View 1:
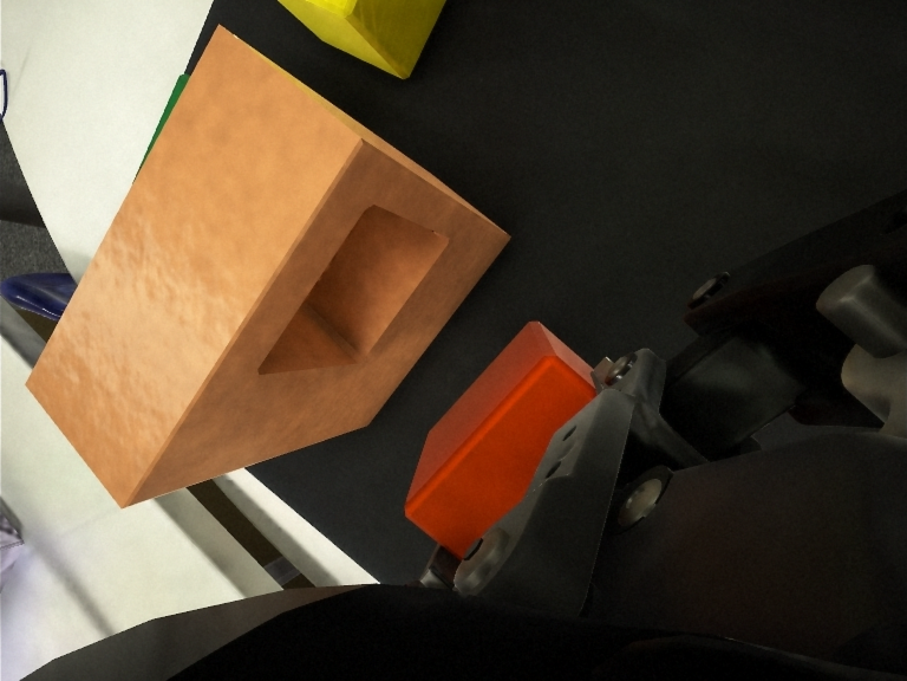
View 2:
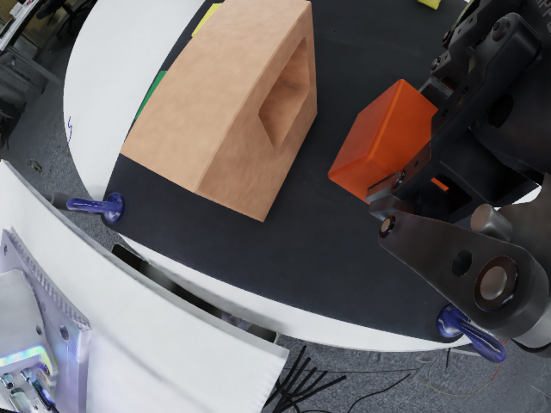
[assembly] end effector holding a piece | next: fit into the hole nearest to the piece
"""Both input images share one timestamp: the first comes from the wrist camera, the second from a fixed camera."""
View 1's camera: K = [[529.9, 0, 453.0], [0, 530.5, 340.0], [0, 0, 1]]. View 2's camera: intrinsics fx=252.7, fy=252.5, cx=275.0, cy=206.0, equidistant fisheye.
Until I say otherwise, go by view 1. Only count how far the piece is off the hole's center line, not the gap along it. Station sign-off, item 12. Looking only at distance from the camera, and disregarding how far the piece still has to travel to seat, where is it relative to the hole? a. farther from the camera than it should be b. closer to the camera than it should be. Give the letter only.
a
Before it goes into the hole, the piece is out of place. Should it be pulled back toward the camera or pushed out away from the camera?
Pulled back
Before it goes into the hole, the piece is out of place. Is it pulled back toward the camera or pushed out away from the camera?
Pushed out
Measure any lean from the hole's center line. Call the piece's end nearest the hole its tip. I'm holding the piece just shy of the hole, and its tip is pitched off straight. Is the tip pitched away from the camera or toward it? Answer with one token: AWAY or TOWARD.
TOWARD
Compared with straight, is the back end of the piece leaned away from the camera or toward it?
Away from the camera
